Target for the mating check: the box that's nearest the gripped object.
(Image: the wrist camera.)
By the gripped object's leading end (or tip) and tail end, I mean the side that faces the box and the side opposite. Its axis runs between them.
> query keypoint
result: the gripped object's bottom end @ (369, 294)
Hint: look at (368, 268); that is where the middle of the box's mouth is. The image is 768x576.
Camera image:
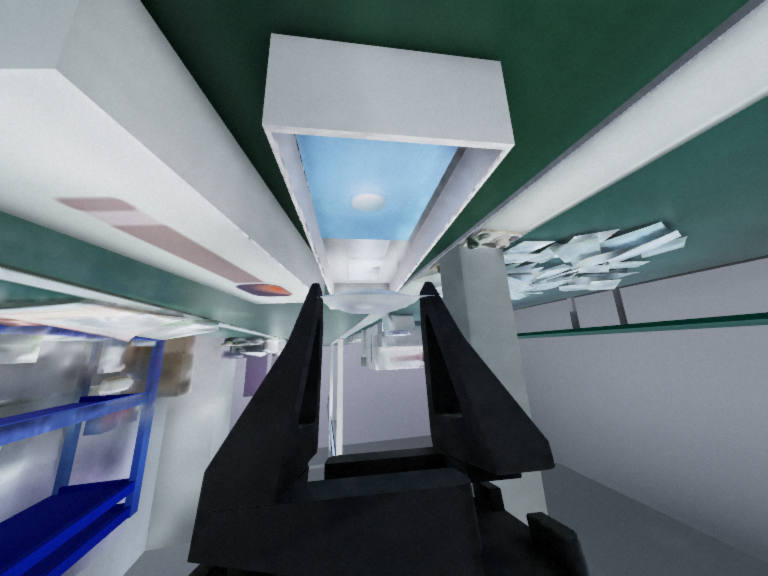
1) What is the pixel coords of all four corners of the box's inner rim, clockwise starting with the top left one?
(271, 132), (505, 150), (390, 299), (333, 299)
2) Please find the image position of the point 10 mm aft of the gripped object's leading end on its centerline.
(369, 310)
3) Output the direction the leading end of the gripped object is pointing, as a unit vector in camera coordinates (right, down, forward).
[-0.01, -0.99, 0.16]
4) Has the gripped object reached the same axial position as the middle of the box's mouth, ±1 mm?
No
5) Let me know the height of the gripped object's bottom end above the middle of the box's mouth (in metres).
0.023
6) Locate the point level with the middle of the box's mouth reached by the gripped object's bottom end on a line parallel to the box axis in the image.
(368, 258)
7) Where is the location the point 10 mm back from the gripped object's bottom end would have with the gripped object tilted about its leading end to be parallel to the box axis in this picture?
(369, 310)
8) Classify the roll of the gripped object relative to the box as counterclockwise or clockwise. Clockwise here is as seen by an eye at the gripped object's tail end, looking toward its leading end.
Counterclockwise
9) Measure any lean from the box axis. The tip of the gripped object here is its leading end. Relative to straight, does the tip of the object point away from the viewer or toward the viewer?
toward
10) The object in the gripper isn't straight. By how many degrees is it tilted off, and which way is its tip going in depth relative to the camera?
4°, tip toward the camera
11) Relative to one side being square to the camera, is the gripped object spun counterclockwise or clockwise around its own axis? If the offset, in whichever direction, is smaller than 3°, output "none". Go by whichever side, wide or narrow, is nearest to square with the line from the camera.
none
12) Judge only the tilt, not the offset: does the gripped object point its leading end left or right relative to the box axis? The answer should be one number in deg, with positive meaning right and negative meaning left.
1
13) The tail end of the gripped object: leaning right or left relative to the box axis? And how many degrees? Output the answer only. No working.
1° left
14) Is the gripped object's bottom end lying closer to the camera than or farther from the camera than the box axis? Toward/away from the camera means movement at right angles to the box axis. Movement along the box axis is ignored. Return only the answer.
Closer
